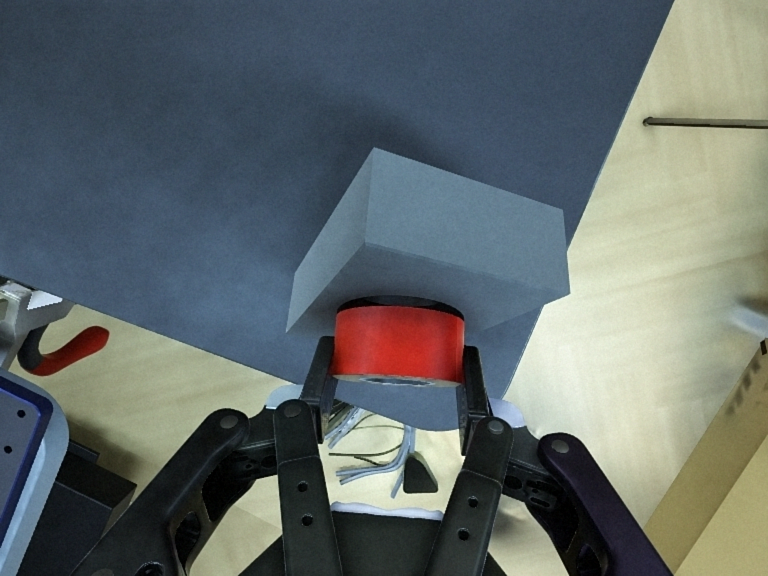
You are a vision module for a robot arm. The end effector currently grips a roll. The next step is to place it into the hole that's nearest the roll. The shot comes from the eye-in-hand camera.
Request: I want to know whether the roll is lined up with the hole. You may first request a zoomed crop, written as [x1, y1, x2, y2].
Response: [220, 150, 500, 430]
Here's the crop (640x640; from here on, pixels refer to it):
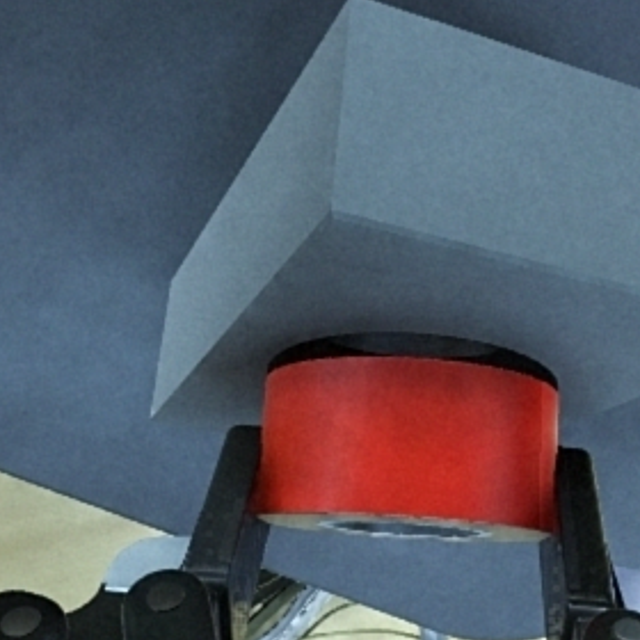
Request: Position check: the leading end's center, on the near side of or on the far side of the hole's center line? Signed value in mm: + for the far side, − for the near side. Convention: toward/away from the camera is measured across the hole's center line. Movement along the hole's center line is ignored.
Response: -5.2
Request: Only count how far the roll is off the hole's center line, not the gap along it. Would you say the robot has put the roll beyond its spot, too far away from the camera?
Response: No
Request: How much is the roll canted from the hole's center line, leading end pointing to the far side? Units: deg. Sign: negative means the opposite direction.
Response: -6
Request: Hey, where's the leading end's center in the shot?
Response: (411, 389)
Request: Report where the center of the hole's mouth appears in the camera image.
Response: (411, 384)
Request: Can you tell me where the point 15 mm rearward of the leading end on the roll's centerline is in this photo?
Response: (406, 474)
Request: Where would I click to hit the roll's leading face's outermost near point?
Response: (413, 356)
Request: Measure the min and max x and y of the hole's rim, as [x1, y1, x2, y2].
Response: [267, 331, 558, 424]
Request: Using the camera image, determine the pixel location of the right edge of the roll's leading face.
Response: (556, 398)
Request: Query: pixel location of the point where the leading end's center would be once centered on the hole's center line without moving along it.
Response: (410, 398)
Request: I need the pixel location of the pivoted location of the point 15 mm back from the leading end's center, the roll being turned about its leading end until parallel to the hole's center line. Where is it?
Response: (406, 472)
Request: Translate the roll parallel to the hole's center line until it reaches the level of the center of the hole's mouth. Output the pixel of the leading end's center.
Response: (412, 375)
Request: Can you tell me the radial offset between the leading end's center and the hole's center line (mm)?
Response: 5.2
